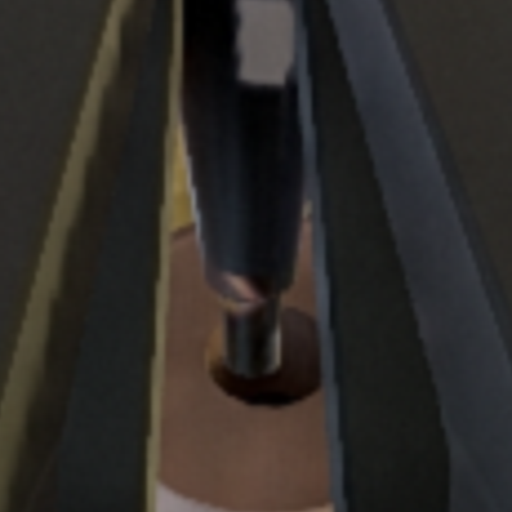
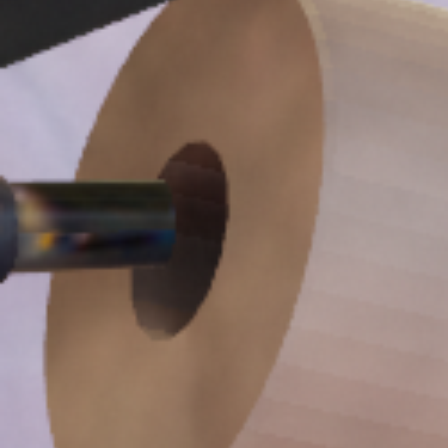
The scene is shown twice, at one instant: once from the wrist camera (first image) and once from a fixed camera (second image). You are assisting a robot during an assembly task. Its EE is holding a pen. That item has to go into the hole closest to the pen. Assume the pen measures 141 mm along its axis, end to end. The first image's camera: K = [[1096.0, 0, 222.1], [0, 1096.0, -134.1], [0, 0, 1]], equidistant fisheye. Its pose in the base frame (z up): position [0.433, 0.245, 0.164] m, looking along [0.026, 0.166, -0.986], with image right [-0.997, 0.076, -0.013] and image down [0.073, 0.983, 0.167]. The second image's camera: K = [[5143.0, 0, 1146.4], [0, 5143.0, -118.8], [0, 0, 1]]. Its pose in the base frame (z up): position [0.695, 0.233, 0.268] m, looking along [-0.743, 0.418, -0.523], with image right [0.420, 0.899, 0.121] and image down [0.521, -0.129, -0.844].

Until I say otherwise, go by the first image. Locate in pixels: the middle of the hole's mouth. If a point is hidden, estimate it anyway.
[269, 354]
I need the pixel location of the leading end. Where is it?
[252, 359]
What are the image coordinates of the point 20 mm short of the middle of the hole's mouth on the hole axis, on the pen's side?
[268, 243]
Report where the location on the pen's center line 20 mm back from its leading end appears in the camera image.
[249, 202]
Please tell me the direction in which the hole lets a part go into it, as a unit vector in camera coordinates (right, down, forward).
[0.04, 0.83, 0.56]
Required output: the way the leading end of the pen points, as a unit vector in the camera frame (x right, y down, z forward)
[0.03, 0.95, 0.30]
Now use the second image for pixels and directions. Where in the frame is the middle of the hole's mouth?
[179, 240]
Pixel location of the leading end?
[163, 223]
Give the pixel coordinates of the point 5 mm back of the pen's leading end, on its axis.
[86, 224]
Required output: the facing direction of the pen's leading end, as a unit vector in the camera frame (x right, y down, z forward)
[0.89, 0.02, 0.45]
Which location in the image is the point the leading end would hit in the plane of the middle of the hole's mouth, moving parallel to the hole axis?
[199, 231]
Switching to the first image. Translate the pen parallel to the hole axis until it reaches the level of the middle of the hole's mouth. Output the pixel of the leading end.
[252, 371]
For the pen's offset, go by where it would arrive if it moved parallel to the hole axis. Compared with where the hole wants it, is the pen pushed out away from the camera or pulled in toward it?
Pulled in
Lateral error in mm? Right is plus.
-1.8 mm
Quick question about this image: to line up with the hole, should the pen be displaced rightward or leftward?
It should be displaced rightward.
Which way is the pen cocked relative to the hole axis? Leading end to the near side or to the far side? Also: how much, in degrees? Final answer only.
Near side, 16°
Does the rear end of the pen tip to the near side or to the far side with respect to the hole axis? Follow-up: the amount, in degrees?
Far side, 16°
